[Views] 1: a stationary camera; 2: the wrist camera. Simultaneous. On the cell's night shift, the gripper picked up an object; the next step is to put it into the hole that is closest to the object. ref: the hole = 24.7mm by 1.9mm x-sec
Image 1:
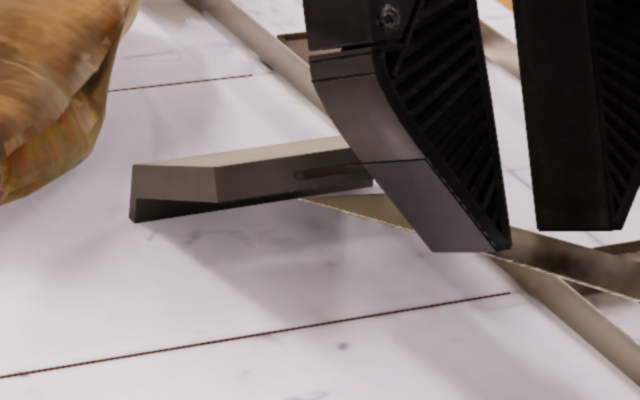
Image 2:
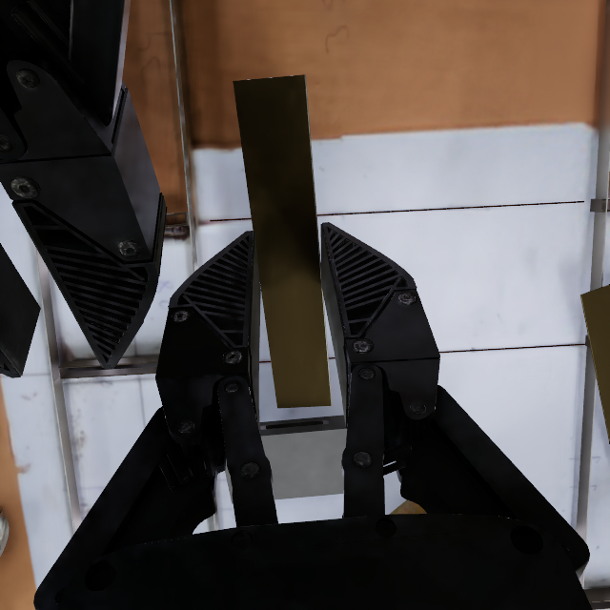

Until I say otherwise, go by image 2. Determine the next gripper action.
Swing the object's rear end 8° towards the camera, pivoting on its leading end. Turn it 5° counterclockwise, as seen from its rear end. Move the object 5.0 mm left and 5.8 mm towards the camera. Then slide it straight in.
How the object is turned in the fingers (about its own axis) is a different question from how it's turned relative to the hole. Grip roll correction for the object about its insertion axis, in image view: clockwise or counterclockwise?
counterclockwise
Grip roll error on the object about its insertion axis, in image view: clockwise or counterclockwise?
clockwise
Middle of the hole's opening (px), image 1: (349, 168)
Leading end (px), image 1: (343, 197)
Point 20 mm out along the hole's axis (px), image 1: (394, 169)
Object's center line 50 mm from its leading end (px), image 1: (468, 233)
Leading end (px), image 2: (304, 406)
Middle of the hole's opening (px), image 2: (294, 424)
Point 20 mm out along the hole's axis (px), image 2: (291, 390)
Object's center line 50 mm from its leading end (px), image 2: (293, 304)
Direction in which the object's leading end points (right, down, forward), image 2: [0.09, 0.88, 0.46]
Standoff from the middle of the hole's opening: 4.4 mm
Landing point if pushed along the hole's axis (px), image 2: (305, 413)
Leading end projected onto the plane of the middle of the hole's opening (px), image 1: (333, 196)
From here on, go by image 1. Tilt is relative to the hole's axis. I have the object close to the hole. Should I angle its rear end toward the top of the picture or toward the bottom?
Top
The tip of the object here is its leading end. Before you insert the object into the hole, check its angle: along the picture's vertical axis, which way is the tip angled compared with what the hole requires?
Up
